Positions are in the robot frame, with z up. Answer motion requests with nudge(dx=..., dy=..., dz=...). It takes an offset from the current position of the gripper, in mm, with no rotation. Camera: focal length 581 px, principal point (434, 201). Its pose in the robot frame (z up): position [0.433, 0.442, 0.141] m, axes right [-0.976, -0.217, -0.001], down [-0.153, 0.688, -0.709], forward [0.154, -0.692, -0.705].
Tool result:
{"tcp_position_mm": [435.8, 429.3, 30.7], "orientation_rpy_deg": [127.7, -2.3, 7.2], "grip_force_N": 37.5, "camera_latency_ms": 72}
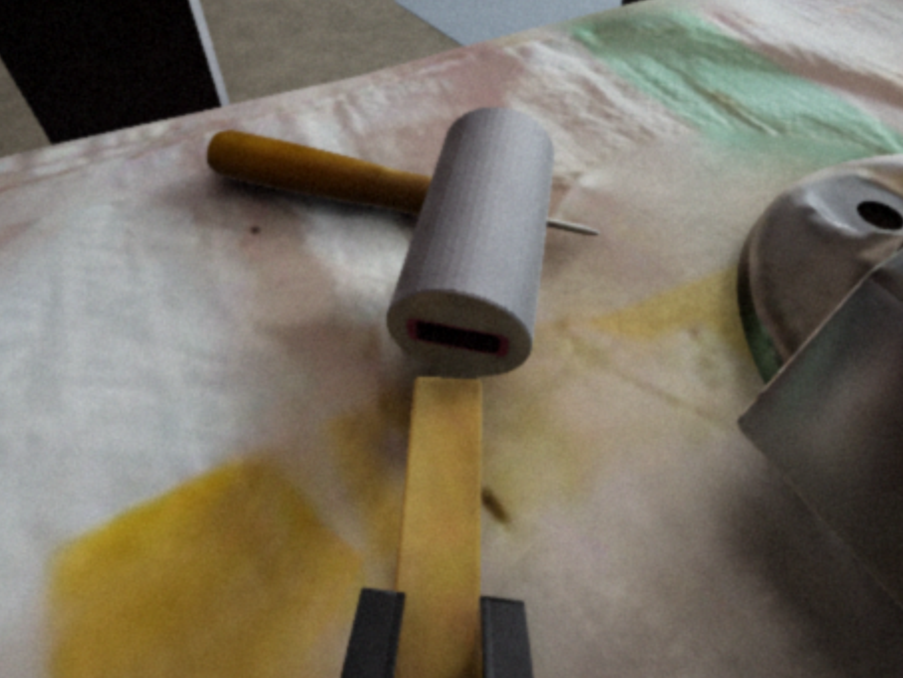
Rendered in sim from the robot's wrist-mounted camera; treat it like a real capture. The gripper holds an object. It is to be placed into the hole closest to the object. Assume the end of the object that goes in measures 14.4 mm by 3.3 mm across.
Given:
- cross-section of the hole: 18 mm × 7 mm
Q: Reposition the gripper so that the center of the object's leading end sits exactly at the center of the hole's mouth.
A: nudge(dx=-0.1, dy=-8.6, dz=1.9)

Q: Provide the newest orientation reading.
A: [127.7, -2.3, 7.2]
